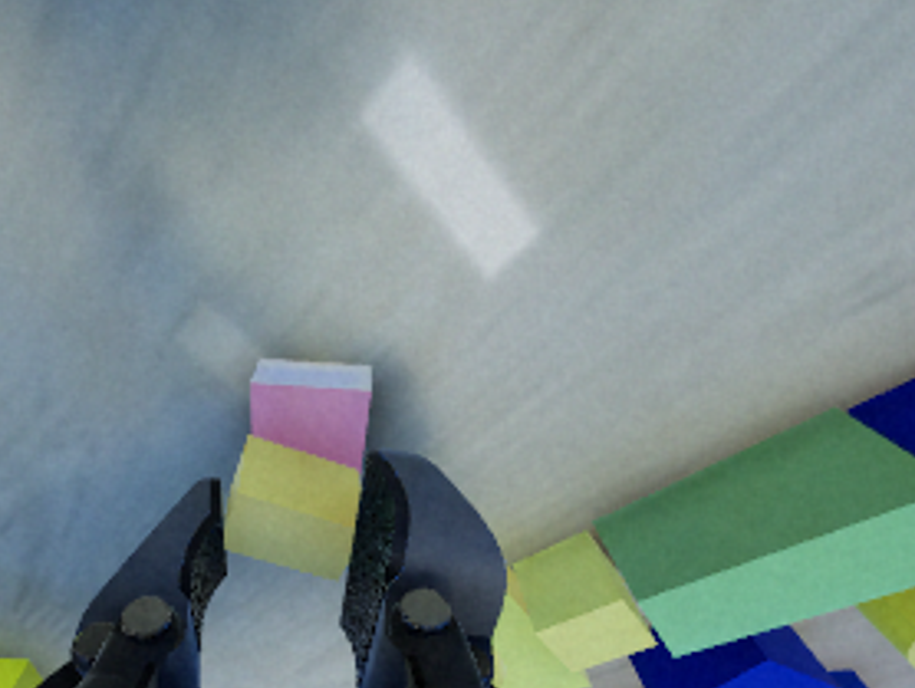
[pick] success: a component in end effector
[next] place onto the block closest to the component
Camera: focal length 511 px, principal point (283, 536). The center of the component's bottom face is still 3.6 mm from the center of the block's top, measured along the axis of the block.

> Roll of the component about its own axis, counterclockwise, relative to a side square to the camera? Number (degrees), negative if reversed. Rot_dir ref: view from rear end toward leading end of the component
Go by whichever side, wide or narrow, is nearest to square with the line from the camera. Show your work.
Across its leading end, its midline runs from (239, 461) to (345, 494)
Square to the camera, that would run from (237, 475) to (349, 481)
So it's rolled about 17° clockwise
So: -17

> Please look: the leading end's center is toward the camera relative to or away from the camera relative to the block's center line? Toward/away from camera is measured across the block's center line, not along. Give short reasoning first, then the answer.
Leading end at (293, 478), block at (308, 430)
Gap along the axis ≈ 3.6 mm
Pushed straight on, it lands at (294, 470)
Its miss has a component of 41.9 px away from the camera
Scale that way ≈ 3.27 px/mm
Offset = 41.9 / 3.27 = 12.8 mm
So: away

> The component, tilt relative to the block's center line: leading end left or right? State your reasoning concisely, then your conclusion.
Leading end at (293, 478)
20 mm back along its center line: (291, 524)
If it were straight, that would be at (284, 524)
The difference has a component of 6.1 px right
At about 4.19 px/mm, that's 6.1 / 4.19 = 1.5 mm
Its rear end leans asin(1.5 / 20) = 4° that way, so its leading end points left
So: left

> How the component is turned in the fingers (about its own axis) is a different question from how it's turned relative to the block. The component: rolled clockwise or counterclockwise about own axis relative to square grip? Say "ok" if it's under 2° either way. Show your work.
Across its leading end, its midline runs from (239, 461) to (345, 494)
Square in the fingers, that would run from (237, 476) to (349, 480)
So it's rolled about 18° clockwise
So: clockwise

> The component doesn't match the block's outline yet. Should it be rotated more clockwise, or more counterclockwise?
It should be rotated more counterclockwise.

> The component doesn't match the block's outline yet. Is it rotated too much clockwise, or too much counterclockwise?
It's rotated too much clockwise.
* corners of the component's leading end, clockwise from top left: (248, 434), (358, 470), (333, 517), (231, 486)
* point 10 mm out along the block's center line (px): (304, 450)
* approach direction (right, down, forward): [0.12, -0.64, 0.76]
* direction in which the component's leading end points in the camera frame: [0.04, -0.63, 0.77]
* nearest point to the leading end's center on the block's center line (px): (307, 437)
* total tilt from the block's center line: 4°
